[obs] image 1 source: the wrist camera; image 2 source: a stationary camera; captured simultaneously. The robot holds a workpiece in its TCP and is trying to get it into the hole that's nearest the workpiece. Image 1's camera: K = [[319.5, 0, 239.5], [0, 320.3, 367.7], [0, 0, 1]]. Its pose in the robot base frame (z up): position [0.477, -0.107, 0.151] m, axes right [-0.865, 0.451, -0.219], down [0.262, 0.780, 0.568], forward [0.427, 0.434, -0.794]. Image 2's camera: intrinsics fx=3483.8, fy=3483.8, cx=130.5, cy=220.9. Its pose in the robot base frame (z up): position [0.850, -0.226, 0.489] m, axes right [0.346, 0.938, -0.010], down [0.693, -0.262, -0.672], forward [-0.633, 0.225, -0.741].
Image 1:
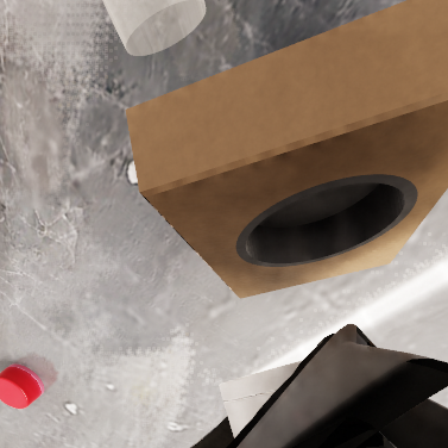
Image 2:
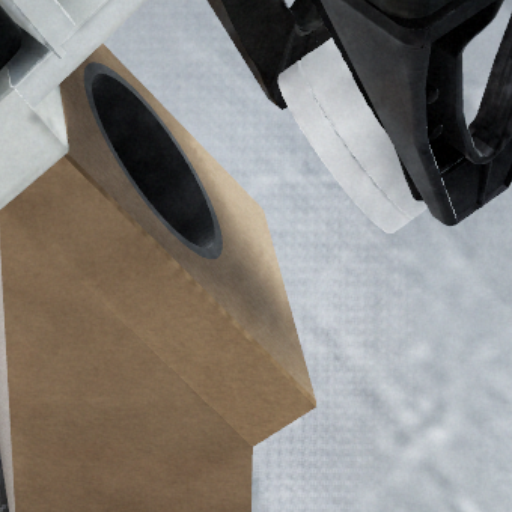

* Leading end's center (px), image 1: [278, 367]
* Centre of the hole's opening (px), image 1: [320, 232]
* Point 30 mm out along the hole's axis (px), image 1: [346, 366]
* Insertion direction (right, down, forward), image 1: [-0.18, -0.98, 0.04]
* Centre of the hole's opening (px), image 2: [153, 160]
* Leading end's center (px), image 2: [335, 154]
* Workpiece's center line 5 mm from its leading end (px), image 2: [360, 136]
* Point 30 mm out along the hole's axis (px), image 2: [303, 60]
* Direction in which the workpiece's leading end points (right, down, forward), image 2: [-0.79, 0.57, 0.20]
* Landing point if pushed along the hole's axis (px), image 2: [195, 245]
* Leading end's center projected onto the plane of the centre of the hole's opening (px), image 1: [258, 261]
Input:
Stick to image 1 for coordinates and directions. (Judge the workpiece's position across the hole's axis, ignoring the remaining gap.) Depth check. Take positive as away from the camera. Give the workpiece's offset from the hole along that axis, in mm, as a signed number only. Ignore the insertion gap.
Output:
+8
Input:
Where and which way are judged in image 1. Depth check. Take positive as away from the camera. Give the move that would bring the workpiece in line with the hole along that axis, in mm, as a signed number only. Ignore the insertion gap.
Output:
-8
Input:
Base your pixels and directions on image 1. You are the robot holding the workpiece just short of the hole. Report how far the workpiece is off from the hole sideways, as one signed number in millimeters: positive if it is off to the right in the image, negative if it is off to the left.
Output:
-15 mm
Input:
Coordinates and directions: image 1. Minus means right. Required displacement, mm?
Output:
-15 mm
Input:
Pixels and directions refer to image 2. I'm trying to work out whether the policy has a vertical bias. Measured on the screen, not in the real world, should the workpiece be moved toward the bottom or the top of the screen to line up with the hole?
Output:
Top
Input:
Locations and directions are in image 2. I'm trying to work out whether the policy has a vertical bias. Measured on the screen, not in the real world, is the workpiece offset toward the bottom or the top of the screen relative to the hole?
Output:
Bottom
